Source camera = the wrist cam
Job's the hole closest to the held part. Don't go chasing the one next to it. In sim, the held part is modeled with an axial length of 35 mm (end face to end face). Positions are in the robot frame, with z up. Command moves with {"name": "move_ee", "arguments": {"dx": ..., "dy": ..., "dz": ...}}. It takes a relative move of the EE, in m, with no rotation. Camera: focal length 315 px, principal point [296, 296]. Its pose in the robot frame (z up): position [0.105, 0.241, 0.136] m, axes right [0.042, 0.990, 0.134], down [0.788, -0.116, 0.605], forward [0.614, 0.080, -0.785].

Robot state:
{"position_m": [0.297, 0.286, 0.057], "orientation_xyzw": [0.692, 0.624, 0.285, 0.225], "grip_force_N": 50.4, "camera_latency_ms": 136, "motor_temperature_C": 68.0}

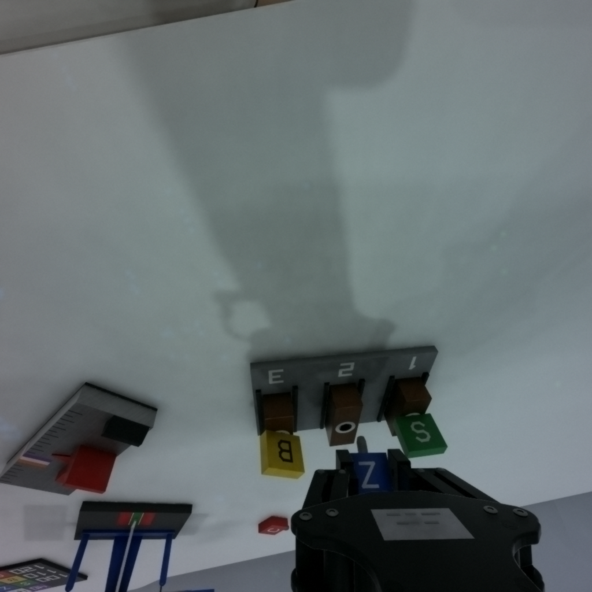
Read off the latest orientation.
[0.692, 0.624, 0.285, 0.225]
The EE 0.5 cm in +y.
{"name": "move_ee", "arguments": {"dx": 0.000, "dy": 0.005, "dz": 0.000}}
